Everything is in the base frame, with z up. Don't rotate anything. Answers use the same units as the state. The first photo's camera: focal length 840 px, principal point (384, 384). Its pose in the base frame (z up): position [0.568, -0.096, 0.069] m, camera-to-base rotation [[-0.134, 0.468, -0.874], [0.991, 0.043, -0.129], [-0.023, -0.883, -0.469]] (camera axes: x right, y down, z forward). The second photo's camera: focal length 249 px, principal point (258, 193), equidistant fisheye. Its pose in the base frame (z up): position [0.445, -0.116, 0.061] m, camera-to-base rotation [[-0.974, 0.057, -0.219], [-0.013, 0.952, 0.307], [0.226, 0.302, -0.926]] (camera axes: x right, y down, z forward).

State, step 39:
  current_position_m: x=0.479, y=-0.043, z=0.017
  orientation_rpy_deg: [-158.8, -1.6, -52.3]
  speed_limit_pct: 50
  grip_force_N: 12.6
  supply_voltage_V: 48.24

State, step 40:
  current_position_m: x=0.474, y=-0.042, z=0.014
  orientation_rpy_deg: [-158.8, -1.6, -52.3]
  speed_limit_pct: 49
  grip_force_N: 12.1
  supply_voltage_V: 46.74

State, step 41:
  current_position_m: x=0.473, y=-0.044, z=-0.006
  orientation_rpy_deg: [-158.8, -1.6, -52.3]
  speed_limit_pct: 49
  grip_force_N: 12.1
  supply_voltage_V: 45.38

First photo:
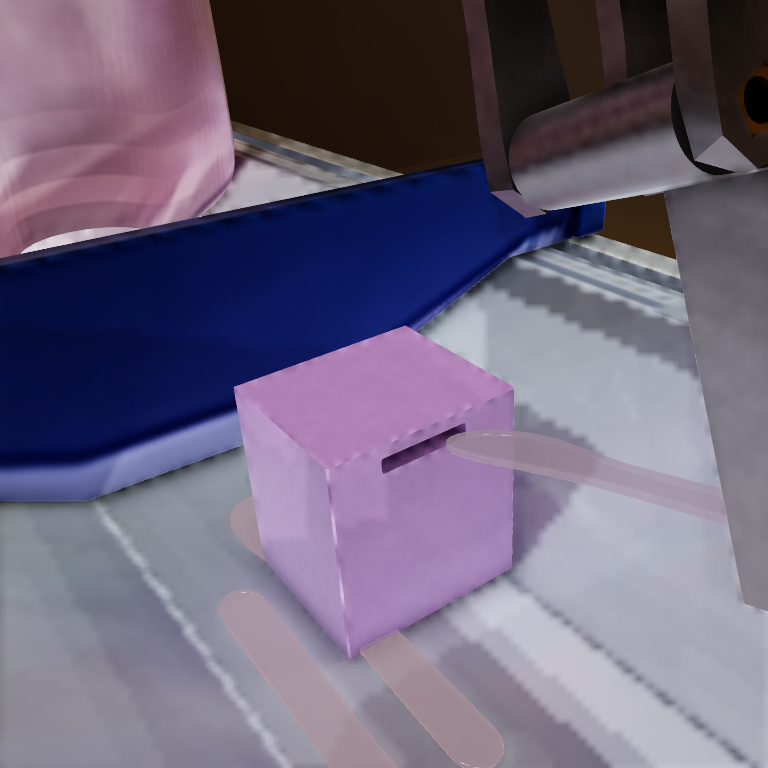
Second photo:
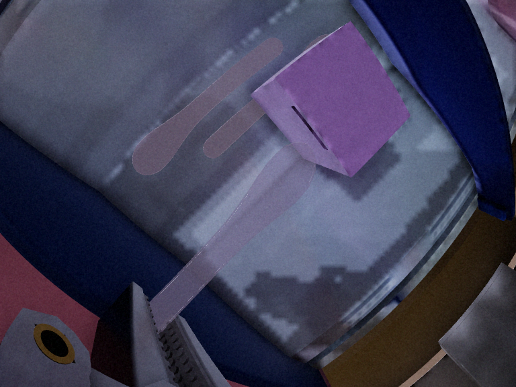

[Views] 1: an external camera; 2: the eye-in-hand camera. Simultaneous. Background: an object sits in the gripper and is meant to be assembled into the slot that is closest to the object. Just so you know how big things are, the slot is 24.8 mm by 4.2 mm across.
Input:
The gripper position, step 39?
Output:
x=0.479, y=-0.043, z=0.017
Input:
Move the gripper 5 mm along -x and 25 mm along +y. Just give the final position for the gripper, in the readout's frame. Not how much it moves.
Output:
x=0.468, y=-0.019, z=-0.006
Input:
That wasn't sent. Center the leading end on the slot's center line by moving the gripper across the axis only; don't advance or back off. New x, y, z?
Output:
x=0.477, y=-0.049, z=-0.010
